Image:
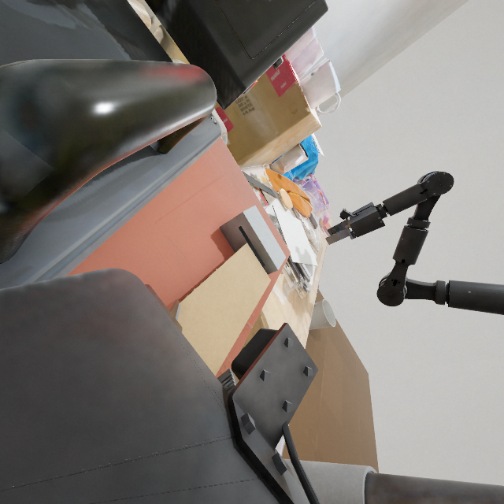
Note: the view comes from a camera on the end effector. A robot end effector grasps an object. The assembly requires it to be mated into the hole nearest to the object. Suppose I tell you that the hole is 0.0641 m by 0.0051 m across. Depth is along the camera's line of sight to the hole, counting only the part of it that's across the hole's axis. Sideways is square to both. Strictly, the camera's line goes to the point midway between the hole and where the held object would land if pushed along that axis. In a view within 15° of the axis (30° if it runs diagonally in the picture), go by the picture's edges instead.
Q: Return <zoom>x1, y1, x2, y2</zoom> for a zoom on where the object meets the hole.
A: <zoom>160, 160, 360, 360</zoom>
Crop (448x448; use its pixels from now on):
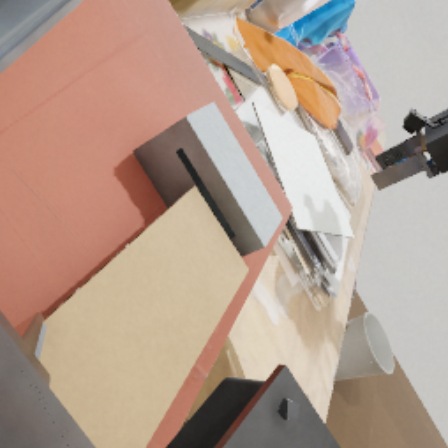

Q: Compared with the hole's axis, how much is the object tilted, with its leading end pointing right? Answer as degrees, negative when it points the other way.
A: -1

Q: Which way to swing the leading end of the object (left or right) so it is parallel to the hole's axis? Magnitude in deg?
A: 1 degree right

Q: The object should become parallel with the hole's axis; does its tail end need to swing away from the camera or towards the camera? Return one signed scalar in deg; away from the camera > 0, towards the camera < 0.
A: 0

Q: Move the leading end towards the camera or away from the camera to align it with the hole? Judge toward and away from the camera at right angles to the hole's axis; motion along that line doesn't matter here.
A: Towards

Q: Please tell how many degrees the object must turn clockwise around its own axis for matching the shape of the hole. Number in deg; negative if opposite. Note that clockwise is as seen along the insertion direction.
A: 1

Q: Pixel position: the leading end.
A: [220, 229]

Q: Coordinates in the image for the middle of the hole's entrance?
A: [206, 194]

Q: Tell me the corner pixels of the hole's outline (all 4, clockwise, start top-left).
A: [175, 151], [181, 147], [236, 236], [229, 239]

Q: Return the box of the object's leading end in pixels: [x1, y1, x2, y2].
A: [191, 185, 249, 271]

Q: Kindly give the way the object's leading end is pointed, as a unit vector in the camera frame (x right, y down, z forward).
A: [0.36, -0.37, 0.86]

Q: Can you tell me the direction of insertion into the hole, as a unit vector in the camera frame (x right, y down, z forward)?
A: [0.36, -0.37, 0.86]

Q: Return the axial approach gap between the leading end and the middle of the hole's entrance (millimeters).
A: 7.3

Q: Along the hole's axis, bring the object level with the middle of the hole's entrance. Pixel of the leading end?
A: [224, 224]
